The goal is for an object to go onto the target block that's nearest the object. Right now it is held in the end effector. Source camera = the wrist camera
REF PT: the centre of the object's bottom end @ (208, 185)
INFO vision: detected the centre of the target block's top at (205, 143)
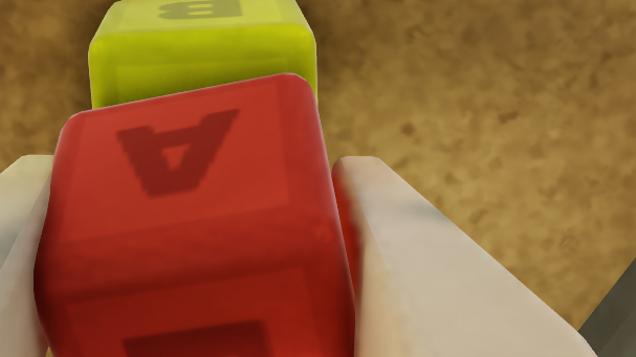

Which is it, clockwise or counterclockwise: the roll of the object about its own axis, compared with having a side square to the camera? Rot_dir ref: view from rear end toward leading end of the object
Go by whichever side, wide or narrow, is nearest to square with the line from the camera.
counterclockwise

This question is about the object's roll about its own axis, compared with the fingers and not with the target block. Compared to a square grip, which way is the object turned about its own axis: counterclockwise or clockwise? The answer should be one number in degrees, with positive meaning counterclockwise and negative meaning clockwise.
13
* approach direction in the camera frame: [0.05, -0.24, 0.97]
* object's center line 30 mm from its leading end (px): (207, 343)

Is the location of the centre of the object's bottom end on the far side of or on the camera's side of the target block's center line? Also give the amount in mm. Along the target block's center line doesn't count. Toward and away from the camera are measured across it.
far side, 3 mm

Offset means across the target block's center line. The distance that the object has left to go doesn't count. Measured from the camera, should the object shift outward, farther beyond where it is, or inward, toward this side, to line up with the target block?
Inward

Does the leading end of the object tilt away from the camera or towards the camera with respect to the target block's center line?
towards

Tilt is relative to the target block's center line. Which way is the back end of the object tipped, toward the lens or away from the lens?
Away from the lens
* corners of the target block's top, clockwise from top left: (91, 45), (311, 33), (316, 238), (107, 246)

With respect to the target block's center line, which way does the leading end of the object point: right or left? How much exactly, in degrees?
right, 1°

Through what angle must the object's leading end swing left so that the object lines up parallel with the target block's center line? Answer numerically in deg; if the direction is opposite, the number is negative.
1
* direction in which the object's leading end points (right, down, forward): [0.06, -0.47, 0.88]
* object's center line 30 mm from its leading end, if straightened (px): (209, 287)
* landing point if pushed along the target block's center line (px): (207, 163)
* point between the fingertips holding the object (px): (198, 216)
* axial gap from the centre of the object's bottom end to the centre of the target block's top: 9 mm

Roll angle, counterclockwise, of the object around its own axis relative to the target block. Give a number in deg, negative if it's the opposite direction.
10
